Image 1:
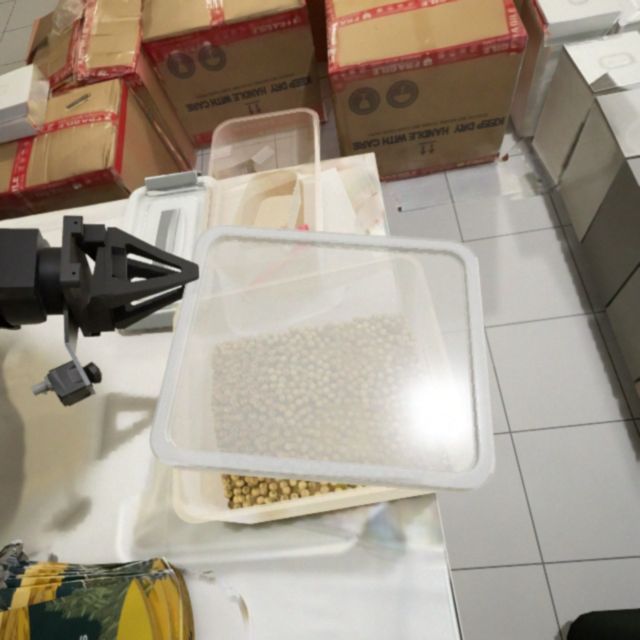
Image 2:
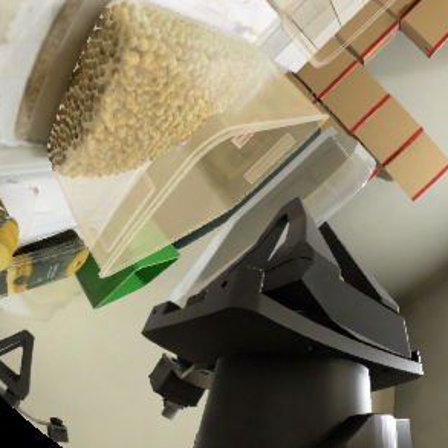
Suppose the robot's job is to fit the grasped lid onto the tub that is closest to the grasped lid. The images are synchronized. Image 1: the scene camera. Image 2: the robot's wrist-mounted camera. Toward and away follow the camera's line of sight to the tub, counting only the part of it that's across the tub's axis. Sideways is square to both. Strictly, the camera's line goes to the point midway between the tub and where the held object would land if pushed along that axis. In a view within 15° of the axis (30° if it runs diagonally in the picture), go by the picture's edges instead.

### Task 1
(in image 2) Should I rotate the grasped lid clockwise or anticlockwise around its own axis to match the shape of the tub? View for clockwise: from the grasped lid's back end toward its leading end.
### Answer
Anticlockwise

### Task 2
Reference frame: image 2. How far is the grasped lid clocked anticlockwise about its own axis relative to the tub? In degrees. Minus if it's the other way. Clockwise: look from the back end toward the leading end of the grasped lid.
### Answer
-13

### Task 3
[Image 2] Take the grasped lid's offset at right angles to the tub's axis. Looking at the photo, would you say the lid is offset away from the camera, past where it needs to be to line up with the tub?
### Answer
Yes

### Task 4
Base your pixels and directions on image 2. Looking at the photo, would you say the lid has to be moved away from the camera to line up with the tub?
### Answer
No

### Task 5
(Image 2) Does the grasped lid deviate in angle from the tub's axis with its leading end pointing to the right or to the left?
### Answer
Left

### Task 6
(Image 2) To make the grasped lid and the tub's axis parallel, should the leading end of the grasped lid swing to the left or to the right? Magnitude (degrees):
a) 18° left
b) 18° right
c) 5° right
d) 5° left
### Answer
c

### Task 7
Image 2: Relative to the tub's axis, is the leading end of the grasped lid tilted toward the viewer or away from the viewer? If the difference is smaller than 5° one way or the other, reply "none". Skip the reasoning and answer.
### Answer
Toward

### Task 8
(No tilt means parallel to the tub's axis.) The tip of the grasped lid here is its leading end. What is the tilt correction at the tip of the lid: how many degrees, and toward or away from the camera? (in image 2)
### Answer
9° away from the camera

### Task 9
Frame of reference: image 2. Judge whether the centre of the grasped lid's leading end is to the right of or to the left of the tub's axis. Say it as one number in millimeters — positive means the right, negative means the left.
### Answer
23.6

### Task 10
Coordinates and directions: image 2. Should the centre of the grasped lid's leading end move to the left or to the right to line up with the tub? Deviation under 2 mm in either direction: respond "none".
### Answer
Left
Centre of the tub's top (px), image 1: [305, 375]
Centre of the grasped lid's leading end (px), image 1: [328, 347]
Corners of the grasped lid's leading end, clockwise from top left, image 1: [204, 234], [471, 252], [490, 496], [149, 467]
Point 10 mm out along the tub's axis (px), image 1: [303, 371]
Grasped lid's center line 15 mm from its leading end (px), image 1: [329, 340]
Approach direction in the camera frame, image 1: [0.18, 0.44, 0.88]
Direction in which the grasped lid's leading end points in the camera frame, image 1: [-0.01, 0.45, 0.89]
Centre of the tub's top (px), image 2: [228, 191]
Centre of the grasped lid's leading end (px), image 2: [264, 200]
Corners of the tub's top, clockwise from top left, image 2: [216, 131], [332, 114], [232, 208], [95, 282]
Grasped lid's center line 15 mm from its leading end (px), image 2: [273, 210]
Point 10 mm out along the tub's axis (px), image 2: [234, 199]
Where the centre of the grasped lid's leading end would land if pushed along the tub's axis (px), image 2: [247, 180]
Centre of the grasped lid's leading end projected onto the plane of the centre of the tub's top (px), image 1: [333, 359]

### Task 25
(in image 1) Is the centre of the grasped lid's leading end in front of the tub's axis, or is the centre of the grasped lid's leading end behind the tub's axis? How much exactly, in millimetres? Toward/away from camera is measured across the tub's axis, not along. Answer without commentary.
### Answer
Behind, 0.9 mm

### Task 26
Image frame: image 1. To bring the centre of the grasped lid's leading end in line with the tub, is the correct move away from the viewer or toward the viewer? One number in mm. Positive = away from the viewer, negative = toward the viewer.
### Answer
-0.9

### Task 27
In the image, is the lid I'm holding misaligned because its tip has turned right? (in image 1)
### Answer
No

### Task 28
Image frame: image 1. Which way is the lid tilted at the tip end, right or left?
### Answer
Left
